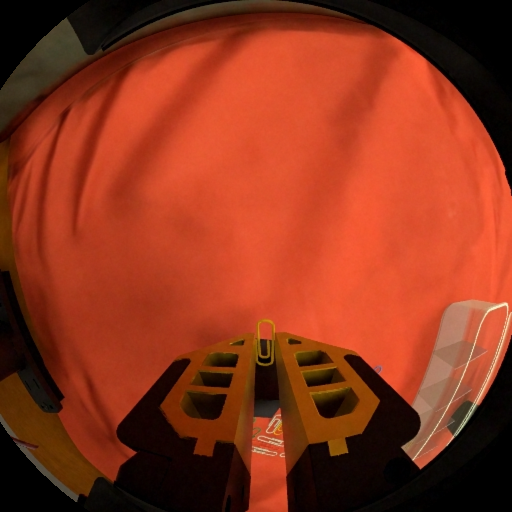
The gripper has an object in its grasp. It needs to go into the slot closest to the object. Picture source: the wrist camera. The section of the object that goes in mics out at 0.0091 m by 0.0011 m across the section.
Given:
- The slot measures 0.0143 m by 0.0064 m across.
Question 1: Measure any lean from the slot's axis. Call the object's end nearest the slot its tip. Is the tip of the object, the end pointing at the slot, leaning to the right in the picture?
Yes
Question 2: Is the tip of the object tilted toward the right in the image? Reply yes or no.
yes
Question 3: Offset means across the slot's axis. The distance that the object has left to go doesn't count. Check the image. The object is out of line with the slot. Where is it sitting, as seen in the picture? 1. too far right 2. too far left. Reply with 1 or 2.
1
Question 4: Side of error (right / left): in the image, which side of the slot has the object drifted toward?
Right
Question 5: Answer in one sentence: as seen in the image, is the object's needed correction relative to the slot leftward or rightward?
Its needed correction is leftward.
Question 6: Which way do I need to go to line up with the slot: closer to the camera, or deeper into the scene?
Deeper into the scene.
